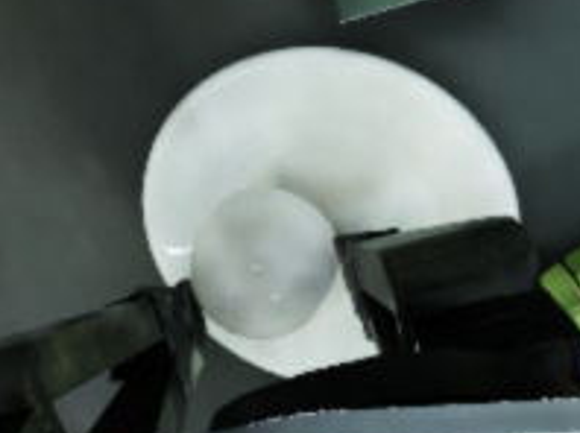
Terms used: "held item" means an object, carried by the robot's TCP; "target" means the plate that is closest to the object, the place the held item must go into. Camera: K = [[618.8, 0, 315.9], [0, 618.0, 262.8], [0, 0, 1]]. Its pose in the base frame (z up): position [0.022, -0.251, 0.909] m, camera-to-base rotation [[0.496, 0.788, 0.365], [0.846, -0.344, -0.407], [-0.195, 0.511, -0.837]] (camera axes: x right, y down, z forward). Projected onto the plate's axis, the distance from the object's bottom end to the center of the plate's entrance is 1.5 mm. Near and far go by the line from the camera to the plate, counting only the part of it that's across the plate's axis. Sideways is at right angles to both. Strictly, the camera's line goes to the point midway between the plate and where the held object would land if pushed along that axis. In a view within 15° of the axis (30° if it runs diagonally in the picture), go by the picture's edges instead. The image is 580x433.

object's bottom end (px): [269, 251]
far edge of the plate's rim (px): [263, 357]
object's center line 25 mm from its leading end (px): [245, 304]
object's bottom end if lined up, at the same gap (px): [317, 247]
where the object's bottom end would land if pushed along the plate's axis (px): [271, 248]
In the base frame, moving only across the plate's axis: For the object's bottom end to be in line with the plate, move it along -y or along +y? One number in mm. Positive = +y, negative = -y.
12.7
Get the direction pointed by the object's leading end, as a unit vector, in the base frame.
[-0.01, -0.03, -1.00]
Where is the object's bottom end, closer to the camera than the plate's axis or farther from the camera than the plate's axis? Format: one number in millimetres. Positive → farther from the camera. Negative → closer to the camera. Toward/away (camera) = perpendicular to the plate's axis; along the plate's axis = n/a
7.5
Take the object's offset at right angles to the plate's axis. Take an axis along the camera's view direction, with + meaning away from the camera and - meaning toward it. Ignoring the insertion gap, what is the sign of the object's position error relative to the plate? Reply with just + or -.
+
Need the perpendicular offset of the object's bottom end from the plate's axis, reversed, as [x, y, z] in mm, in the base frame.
[4.3, 12.7, 0.0]
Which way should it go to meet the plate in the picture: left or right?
Right
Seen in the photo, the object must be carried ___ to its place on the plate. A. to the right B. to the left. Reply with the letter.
A
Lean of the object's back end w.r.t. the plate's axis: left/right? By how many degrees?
right, 1.6°
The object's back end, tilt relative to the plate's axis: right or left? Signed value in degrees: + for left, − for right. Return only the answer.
-1.6
